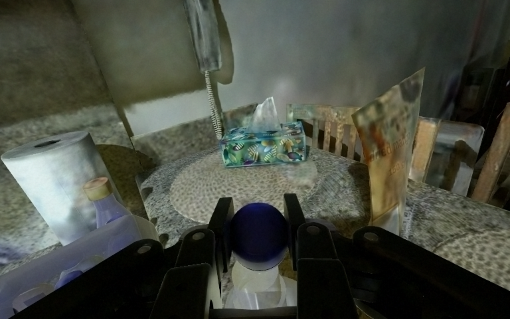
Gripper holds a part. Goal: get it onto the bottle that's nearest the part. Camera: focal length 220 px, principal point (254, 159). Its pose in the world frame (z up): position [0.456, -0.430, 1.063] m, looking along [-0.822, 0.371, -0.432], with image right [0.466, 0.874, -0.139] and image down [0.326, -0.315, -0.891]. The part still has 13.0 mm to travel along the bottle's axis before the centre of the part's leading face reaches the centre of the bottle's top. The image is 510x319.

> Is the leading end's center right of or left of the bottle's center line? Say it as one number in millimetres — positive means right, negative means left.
5.7
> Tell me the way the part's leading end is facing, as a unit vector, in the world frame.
[-0.39, 0.16, -0.91]
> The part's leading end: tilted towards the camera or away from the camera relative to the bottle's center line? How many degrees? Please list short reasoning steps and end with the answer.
If it were straight, the part would be seen about 44° from end-on
It's seen about 19° from end-on
Its upper end leans 44 - 19 = 25° towards the camera, so its leading end points away from the camera
Answer: Away, 25°
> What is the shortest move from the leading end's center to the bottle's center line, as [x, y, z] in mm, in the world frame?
[3.9, -7.5, 0.0]
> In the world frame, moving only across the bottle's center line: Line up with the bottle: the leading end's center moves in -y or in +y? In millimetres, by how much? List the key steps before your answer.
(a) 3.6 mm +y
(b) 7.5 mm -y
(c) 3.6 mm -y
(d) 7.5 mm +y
Move right ≈ -5.7 mm, along [0.34, 0.94, 0.00]
Move away from the camera ≈ -6.2 mm, along [-0.94, 0.34, 0.00]
y: -5.7 × 0.94 + -6.2 × 0.34 = -7.5 mm
Answer: b
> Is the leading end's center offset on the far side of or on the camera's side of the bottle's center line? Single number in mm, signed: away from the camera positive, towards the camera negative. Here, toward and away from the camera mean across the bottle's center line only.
6.2
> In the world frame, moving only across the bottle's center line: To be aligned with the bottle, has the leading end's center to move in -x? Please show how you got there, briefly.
Move right ≈ -5.7 mm, along [0.34, 0.94, 0.00]
Move away from the camera ≈ -6.2 mm, along [-0.94, 0.34, 0.00]
x: -5.7 × 0.34 + -6.2 × -0.94 = 3.9 mm
Answer: No
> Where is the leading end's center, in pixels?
(260, 242)
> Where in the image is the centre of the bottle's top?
(254, 269)
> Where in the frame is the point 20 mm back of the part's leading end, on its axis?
(257, 227)
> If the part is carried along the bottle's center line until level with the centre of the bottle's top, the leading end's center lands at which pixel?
(262, 258)
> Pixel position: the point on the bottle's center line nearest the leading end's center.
(251, 253)
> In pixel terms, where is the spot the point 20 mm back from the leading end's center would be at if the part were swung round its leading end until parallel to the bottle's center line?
(255, 213)
